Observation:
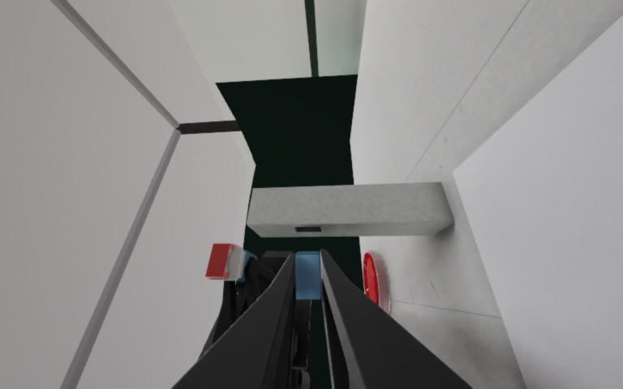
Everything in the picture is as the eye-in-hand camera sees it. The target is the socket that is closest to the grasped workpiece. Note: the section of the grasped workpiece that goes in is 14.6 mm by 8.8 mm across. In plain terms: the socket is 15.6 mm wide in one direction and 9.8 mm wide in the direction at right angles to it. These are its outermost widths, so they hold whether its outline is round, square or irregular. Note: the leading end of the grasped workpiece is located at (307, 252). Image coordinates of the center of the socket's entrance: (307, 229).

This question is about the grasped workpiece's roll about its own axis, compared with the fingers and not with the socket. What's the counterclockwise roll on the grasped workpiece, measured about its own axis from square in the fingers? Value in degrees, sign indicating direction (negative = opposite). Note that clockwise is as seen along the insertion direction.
6
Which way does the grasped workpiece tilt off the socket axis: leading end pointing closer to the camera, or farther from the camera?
Closer
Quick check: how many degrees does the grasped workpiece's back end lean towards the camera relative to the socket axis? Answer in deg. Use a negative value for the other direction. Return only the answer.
-17
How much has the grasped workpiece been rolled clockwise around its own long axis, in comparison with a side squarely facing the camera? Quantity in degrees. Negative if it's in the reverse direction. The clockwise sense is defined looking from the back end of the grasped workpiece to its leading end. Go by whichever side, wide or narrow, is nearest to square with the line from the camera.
-6
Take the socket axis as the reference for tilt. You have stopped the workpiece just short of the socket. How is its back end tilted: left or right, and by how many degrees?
Right, 3°
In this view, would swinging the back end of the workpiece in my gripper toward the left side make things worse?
No
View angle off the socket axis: 72 degrees
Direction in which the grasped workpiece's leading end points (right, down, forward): [-0.03, -0.98, 0.20]
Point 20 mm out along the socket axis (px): (307, 264)
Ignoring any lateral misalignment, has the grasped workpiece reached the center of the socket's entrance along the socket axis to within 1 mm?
No
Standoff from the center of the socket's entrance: 13.2 mm
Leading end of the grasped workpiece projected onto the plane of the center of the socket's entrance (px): (308, 229)
